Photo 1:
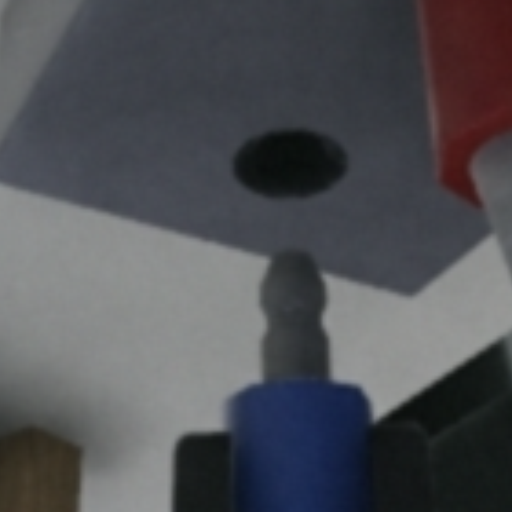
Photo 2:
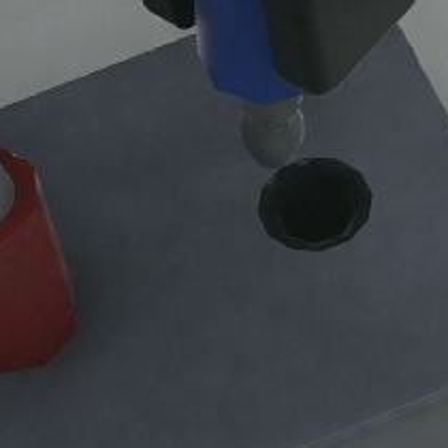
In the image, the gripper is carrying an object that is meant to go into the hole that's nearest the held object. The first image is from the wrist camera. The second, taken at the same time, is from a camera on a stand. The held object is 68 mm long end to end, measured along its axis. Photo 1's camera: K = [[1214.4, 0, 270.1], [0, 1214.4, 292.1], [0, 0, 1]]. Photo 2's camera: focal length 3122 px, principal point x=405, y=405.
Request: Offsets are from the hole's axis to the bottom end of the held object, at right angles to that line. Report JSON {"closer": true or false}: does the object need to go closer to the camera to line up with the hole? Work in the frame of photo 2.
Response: {"closer": false}
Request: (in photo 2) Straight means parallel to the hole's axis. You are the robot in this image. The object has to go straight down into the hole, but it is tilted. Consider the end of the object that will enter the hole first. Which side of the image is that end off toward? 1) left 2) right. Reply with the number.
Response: 1
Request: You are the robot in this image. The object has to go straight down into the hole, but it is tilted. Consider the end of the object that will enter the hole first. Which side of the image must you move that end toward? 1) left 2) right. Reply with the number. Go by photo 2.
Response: 2
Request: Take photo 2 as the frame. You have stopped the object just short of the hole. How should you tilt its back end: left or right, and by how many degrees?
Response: Left, 6.1°
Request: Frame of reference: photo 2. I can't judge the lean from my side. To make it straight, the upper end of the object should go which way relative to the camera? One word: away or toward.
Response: toward
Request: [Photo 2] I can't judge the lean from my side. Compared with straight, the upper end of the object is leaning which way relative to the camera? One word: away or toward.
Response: away
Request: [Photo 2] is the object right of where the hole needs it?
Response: no
